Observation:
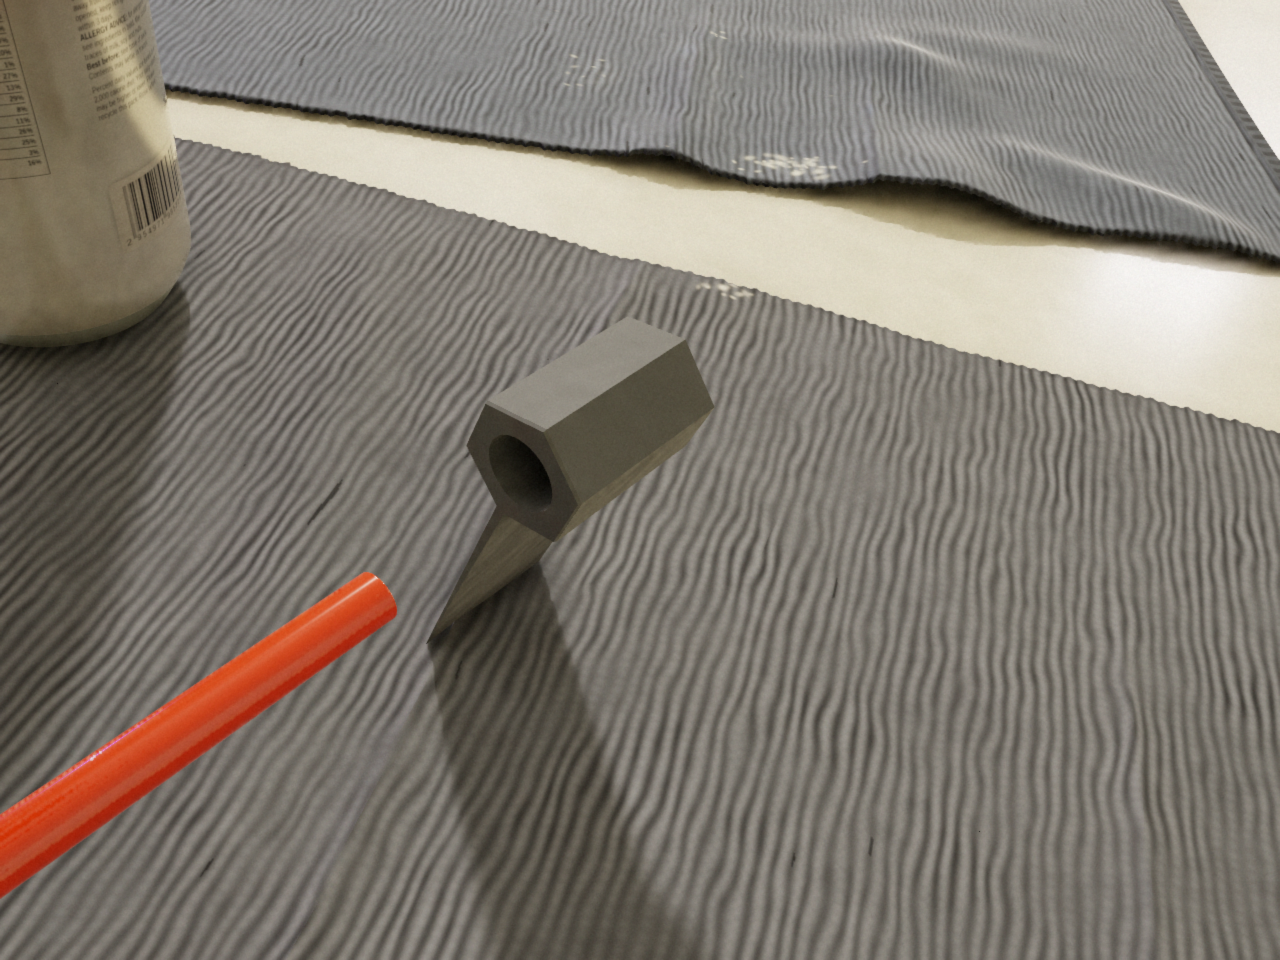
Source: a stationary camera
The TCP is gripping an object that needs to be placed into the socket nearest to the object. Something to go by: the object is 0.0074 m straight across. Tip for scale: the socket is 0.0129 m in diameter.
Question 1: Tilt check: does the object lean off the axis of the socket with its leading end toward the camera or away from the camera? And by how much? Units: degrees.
away, 1.0 degrees
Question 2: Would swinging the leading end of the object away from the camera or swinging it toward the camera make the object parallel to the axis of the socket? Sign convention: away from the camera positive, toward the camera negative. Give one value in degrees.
-1.0
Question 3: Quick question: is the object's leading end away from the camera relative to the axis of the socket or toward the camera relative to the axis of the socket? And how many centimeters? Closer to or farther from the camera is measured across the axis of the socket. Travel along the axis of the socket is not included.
away, 0.33 cm
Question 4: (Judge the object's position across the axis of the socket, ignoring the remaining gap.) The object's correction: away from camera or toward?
Toward the camera.
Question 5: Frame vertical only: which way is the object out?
Toward the bottom
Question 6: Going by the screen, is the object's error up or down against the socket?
The error is down on the screen.
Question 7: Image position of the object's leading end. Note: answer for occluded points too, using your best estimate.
[379, 595]
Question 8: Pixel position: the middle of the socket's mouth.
[520, 474]
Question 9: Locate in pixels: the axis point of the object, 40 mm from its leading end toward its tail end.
[102, 786]
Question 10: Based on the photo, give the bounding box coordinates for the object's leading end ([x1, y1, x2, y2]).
[360, 571, 397, 618]
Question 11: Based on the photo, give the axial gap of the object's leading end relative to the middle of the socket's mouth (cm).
2.69 cm
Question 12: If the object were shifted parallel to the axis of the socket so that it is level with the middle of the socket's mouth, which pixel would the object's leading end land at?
[521, 497]
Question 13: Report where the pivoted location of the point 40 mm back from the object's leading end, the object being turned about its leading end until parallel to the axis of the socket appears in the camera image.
[101, 786]
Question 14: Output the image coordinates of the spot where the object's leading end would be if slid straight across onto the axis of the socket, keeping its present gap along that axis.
[374, 571]
